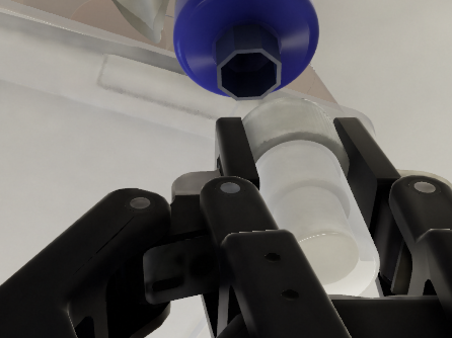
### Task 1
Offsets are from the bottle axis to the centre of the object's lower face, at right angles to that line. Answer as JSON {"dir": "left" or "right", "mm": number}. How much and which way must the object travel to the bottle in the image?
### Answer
{"dir": "left", "mm": 8}
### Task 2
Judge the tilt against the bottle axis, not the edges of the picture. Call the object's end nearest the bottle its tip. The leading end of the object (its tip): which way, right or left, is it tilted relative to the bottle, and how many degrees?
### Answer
Left, 4.4°
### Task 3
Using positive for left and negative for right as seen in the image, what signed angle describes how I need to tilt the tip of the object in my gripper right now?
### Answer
-4.4°
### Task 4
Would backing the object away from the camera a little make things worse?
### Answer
No
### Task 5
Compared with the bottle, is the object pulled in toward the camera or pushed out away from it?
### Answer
Pulled in
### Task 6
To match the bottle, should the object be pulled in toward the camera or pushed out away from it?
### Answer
Pushed out
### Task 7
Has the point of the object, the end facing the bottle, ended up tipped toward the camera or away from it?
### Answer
Away from it
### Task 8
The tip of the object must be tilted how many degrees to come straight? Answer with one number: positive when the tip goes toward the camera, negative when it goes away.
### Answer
+10.7°
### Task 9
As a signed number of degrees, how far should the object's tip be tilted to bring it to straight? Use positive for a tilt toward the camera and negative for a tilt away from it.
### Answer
+10.7°
